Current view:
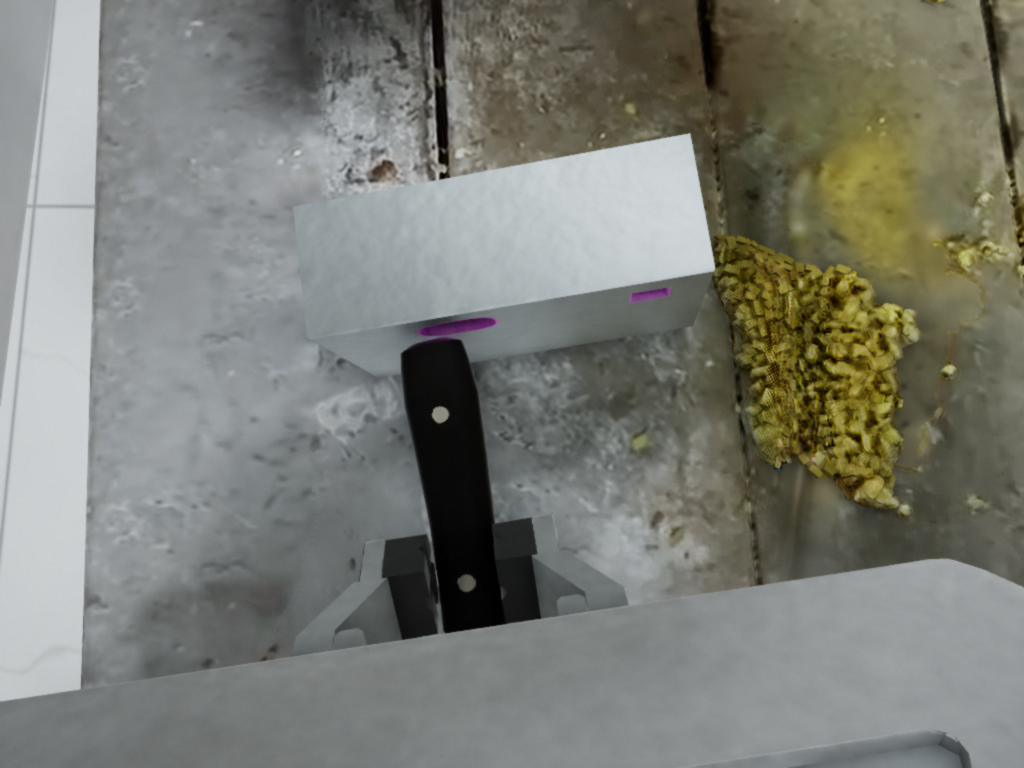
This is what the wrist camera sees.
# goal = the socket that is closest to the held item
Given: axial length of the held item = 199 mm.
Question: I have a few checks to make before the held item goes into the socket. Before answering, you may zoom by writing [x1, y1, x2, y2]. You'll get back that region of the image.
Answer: [310, 240, 660, 590]
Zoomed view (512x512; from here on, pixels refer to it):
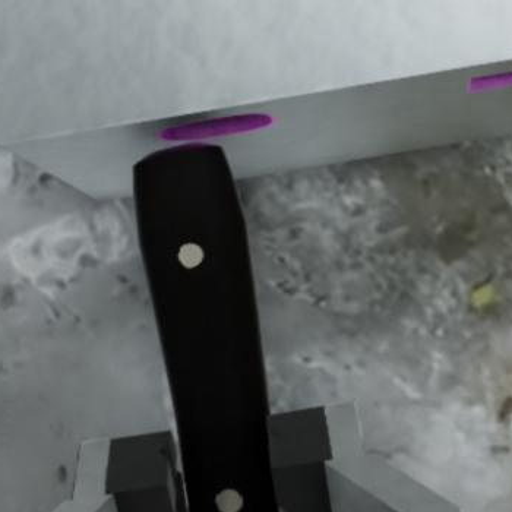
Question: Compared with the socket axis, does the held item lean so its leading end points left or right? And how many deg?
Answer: 0°
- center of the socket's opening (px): (216, 127)
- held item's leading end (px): (180, 147)
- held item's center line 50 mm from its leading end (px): (221, 441)
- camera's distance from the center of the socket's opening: 22.2 cm
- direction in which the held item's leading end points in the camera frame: [-0.15, -0.98, 0.14]
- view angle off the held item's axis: 78°
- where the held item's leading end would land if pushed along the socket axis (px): (178, 132)
